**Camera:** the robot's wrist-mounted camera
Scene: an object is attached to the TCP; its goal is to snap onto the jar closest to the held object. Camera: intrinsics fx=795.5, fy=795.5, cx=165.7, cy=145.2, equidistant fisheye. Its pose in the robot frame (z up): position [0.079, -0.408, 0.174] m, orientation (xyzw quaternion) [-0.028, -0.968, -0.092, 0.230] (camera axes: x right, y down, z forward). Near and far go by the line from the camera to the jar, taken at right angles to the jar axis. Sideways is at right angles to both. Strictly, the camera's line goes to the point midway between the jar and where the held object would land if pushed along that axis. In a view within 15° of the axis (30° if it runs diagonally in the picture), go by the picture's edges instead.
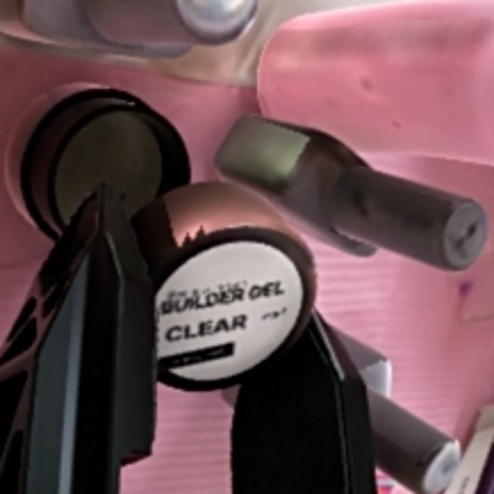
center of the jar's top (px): [122, 182]
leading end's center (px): [197, 268]
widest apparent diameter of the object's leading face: 195 px
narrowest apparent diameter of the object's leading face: 154 px
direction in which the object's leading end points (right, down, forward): [-0.30, -0.40, 0.87]
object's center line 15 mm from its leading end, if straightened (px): [239, 294]
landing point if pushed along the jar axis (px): [145, 236]
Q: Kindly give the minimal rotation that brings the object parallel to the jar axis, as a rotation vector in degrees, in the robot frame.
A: [13, -9, 0]
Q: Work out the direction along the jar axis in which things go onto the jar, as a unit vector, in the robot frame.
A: [0.00, 0.00, -1.00]
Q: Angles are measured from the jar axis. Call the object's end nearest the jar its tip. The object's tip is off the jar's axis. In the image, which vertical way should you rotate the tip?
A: Down
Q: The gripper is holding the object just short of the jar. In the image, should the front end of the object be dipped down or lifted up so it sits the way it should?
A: down
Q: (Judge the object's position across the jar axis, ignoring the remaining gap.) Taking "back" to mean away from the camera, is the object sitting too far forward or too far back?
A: too far back
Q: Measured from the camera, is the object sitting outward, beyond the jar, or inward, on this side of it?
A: Outward
